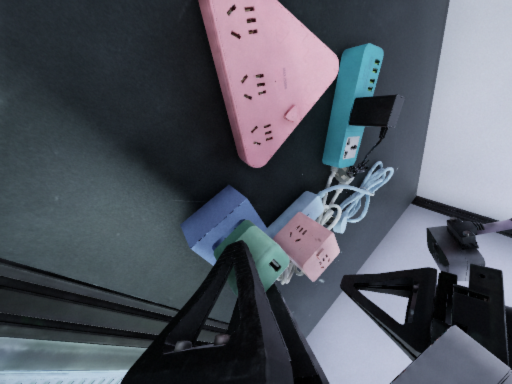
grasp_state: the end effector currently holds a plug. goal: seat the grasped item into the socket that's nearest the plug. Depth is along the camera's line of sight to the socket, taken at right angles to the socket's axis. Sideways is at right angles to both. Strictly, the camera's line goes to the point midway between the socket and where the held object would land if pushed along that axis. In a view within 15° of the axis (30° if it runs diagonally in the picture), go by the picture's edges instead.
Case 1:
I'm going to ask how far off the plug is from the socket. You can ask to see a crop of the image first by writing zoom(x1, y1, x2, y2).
zoom(170, 130, 340, 300)
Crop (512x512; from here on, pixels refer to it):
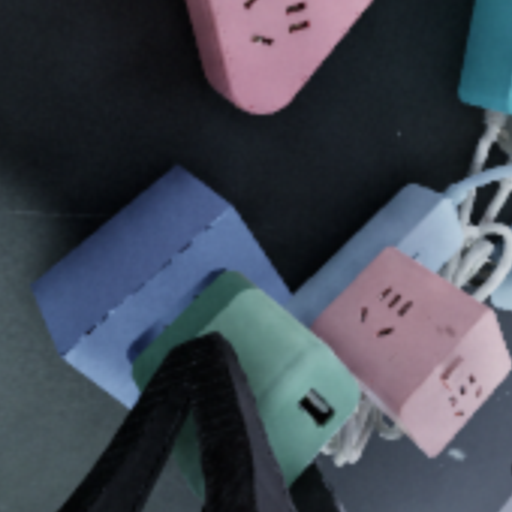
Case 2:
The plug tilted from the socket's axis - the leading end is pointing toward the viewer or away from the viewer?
Away
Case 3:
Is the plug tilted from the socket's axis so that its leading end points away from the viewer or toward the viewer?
Away
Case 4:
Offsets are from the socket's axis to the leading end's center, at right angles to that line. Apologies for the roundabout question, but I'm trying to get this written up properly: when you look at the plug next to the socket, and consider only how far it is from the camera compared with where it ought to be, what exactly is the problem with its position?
It's too close to the camera
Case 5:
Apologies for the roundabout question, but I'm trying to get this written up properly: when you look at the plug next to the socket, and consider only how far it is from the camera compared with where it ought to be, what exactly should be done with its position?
Move it farther from the camera
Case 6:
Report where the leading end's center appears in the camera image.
[183, 313]
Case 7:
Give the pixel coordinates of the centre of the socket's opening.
[193, 329]
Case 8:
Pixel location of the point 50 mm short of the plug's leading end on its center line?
[263, 411]
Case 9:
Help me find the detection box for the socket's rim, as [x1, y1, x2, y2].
[119, 261, 257, 394]
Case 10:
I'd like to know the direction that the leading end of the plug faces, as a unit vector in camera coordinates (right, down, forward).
[-0.50, -0.26, 0.83]
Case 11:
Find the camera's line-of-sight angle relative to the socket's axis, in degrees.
45°
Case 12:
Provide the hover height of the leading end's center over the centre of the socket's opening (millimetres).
14 mm
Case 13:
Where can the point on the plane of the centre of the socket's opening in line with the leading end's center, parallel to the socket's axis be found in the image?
[165, 290]
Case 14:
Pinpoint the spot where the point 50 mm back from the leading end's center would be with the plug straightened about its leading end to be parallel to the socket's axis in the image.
[272, 425]
